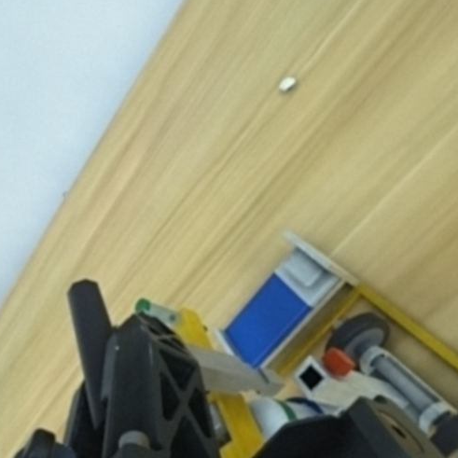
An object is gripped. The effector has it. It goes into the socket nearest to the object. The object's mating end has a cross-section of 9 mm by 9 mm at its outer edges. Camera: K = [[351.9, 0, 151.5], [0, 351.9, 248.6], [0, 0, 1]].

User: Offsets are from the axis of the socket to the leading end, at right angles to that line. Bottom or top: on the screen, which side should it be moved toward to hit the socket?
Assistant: top
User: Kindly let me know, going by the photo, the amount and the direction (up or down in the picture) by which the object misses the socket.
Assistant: Down, 7.3 mm
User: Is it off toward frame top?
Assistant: No
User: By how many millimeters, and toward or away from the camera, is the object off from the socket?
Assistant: 7.9 mm away from the camera.
